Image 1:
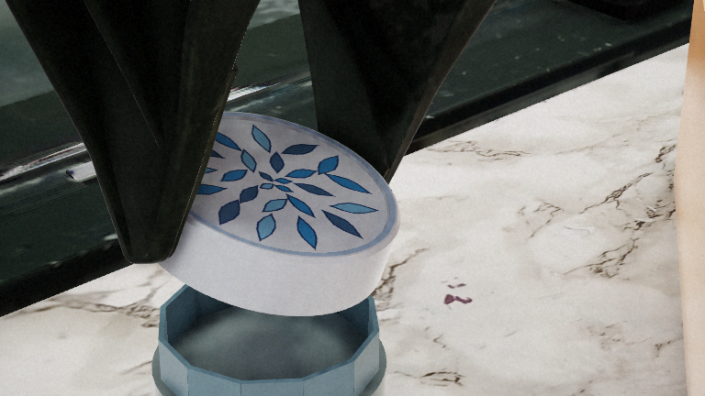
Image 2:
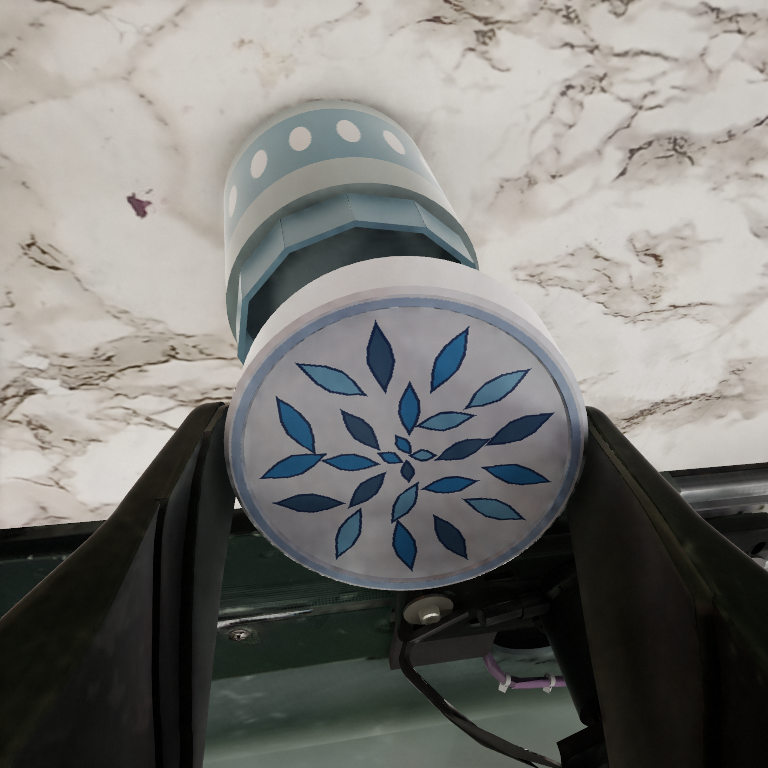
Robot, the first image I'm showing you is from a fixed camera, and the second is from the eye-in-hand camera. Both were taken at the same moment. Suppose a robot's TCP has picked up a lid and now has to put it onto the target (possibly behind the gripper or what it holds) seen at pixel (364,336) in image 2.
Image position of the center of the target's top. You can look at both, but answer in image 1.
(268, 318)

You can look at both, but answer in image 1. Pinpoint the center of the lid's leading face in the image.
(258, 233)

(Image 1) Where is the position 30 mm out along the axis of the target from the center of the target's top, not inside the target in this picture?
(266, 216)

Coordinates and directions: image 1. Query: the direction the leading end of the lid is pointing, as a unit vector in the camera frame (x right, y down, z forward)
[-0.29, 0.82, 0.50]

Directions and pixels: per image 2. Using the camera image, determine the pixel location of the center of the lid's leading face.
(402, 414)

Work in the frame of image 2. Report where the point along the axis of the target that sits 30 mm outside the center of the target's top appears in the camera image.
(390, 429)

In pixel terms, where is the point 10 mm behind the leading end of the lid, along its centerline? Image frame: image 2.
(405, 441)

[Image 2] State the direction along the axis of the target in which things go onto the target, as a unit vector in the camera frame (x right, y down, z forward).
[-0.19, -0.65, 0.73]

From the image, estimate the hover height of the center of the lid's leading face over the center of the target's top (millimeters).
26.4

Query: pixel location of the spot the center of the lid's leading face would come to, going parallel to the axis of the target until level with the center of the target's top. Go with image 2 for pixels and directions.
(378, 333)

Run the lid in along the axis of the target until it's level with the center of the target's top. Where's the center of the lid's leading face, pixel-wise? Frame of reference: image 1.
(260, 323)

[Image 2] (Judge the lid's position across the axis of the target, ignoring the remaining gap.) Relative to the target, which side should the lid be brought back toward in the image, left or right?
Left

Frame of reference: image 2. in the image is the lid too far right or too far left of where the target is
too far right

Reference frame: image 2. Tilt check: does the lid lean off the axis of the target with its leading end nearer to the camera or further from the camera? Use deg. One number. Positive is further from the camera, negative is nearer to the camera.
+15
